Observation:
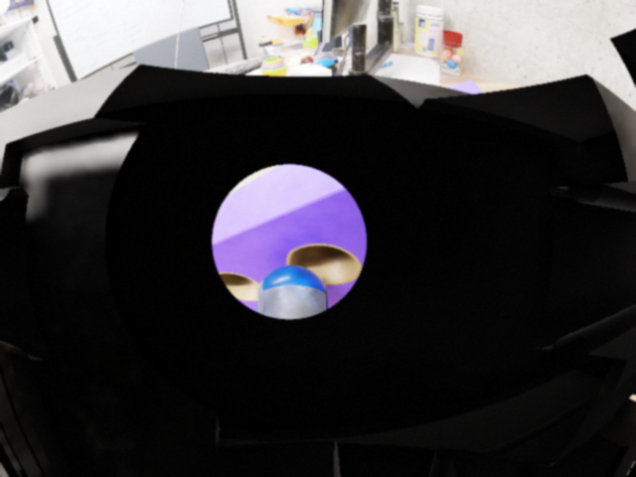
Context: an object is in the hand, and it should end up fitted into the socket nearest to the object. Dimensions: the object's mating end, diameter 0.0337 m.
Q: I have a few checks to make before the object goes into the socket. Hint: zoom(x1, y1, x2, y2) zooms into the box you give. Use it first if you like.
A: zoom(210, 160, 420, 370)
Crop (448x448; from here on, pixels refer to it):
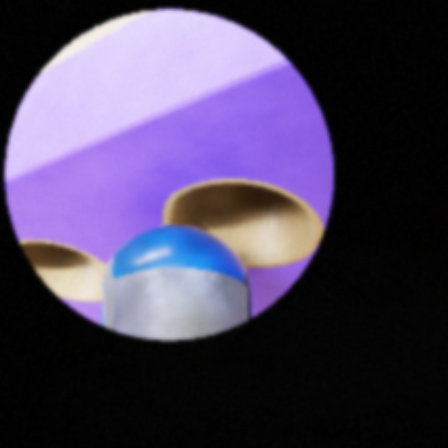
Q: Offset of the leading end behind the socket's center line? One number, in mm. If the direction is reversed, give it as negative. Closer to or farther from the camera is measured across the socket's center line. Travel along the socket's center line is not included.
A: 4
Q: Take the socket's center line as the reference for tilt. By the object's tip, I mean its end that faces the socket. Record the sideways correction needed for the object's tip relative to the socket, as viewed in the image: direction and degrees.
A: Right, 11°
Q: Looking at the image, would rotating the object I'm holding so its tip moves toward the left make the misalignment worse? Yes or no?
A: Yes
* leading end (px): (175, 237)
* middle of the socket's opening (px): (242, 228)
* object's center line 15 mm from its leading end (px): (175, 295)
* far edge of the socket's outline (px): (232, 263)
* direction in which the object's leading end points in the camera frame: [-0.05, -0.82, 0.57]
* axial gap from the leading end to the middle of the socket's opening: 3 mm
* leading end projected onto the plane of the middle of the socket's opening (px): (177, 226)
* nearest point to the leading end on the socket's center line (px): (240, 238)
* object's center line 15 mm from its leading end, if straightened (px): (163, 293)
